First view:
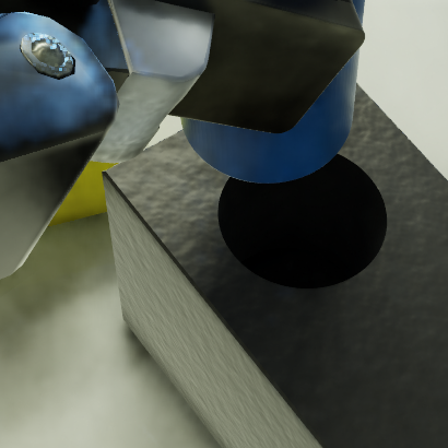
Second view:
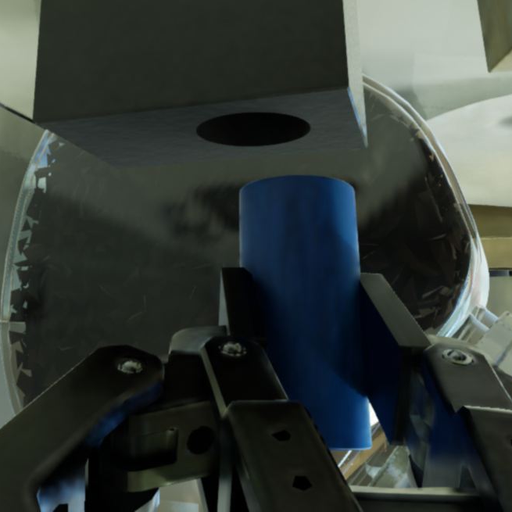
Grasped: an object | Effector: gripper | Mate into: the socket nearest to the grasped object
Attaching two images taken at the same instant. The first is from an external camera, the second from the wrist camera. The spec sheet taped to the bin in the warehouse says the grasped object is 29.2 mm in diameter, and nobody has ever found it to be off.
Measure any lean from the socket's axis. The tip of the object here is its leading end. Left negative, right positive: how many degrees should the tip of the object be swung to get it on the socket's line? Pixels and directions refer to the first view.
-3°
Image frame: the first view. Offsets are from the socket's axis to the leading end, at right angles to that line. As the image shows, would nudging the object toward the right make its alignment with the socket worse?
No
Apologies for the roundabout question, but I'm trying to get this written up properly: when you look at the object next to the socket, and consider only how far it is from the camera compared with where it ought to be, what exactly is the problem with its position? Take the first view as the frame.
It's too far from the camera
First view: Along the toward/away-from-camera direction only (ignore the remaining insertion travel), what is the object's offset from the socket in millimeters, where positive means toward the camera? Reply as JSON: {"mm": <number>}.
{"mm": -7.5}
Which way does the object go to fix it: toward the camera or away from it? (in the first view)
Toward the camera, 7.5 mm.
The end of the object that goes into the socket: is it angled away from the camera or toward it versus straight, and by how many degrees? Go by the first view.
Away from the camera, 3°
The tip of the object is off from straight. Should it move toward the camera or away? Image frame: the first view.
toward
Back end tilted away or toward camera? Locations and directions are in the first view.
toward
